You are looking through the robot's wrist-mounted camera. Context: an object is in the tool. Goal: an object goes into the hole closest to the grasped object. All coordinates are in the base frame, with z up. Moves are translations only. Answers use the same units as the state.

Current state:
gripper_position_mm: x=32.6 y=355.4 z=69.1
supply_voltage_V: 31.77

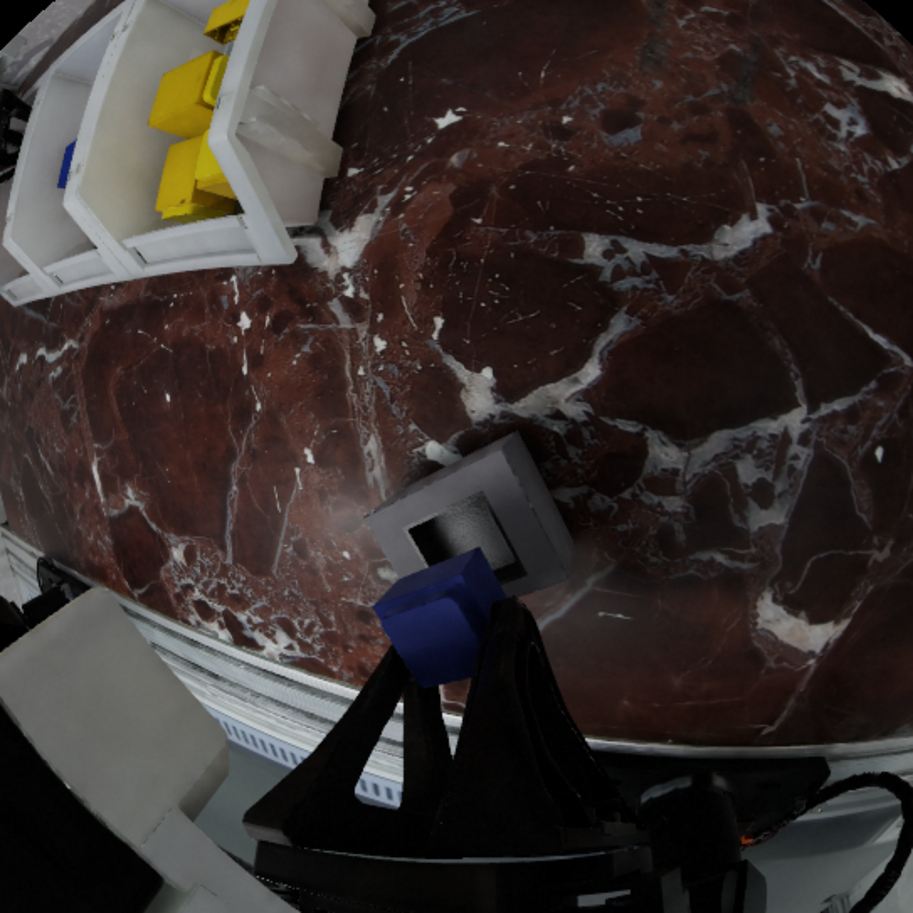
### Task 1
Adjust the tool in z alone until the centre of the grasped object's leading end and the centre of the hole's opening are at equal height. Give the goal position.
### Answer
x=32.6 y=355.4 z=41.4
